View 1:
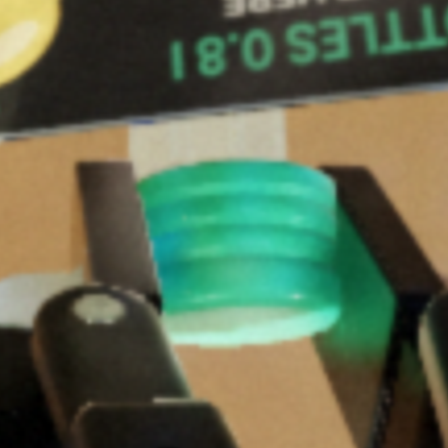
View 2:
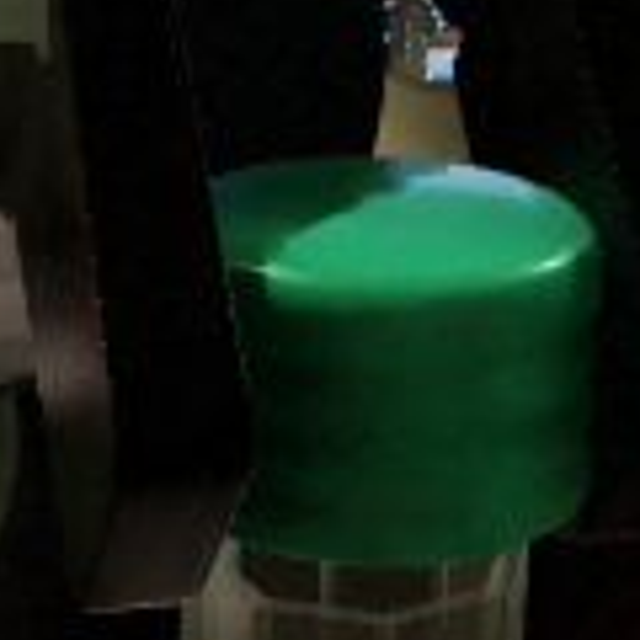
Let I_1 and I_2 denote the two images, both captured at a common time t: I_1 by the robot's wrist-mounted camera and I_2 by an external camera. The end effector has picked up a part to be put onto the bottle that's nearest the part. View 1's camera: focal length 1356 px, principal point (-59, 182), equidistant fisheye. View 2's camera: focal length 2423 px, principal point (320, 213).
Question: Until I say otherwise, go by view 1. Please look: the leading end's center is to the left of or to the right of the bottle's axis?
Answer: right
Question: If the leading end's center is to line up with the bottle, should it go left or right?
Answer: left
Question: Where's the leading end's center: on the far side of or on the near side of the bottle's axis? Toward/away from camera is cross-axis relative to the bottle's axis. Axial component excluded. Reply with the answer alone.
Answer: near side
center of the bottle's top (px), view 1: (210, 179)
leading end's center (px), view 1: (230, 190)
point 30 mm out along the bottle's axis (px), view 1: (217, 420)
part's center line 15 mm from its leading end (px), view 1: (236, 311)
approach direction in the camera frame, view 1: [0.02, -0.95, 0.30]
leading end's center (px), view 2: (371, 479)
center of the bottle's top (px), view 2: (357, 543)
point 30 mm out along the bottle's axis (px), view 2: (375, 48)
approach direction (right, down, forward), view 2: [-0.03, 0.95, 0.31]
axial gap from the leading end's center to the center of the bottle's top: 2.4 mm
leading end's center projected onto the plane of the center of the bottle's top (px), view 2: (369, 516)
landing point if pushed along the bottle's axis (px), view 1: (230, 171)
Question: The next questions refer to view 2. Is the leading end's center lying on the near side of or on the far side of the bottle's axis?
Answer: far side
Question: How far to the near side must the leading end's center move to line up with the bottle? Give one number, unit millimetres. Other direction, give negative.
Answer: 3.8
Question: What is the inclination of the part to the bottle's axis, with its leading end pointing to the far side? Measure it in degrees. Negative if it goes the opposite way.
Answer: 0
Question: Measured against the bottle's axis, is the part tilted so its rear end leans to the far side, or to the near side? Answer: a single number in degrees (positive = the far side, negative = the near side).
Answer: 0
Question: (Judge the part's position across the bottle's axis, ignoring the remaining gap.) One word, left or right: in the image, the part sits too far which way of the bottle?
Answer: right
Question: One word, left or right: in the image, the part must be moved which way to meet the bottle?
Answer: left
